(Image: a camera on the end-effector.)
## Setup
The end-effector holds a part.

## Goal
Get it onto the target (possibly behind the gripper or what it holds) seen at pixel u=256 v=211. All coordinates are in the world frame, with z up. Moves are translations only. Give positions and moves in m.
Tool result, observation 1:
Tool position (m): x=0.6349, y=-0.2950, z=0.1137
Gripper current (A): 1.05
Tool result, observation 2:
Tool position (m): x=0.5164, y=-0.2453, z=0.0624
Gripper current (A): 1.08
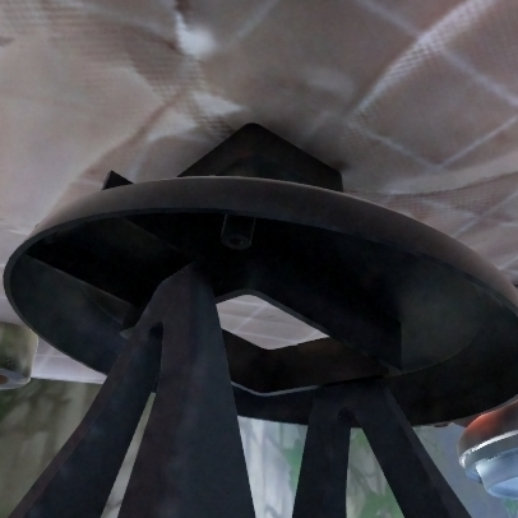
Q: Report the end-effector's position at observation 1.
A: x=0.6349, y=-0.2950, z=0.1137

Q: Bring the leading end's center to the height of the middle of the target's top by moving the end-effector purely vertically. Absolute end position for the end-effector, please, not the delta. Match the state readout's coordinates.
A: x=0.5164, y=-0.2453, z=0.0197
